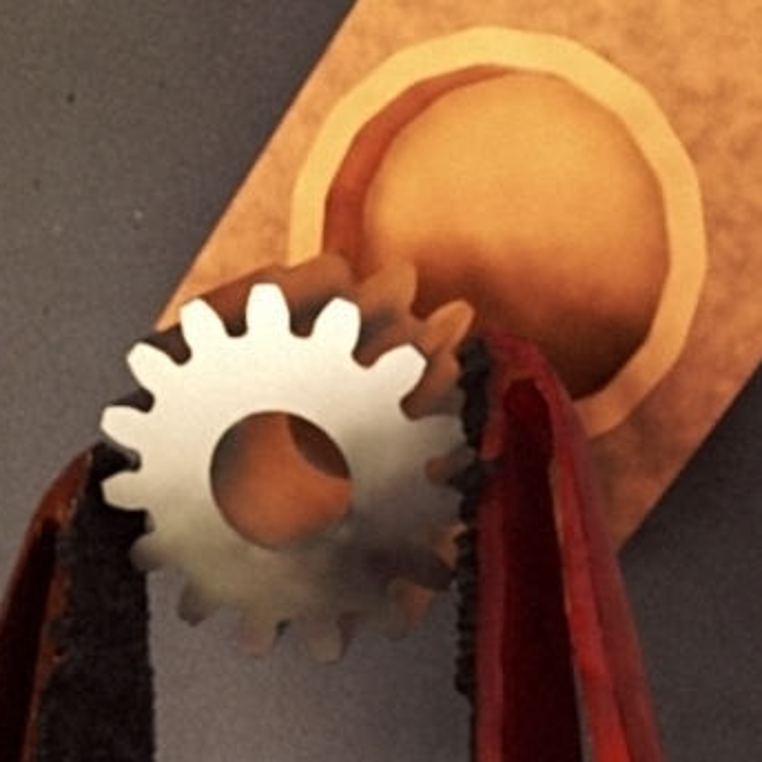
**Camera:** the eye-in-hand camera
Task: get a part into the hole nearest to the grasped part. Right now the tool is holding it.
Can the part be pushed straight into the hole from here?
Not yet. Tilt the part's back end 8° up in the image and 4° farther from the camera, pivoting on its leading end. Move the part 17.2 mm up in the image and 18.0 mm closer to the camera. Then slide it straight in.
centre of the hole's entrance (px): (488, 245)
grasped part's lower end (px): (347, 420)
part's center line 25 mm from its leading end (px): (280, 481)
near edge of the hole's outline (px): (665, 198)
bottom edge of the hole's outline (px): (531, 425)
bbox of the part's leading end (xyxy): [189, 250, 518, 579]
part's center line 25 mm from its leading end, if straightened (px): (257, 452)
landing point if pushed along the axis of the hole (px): (392, 402)
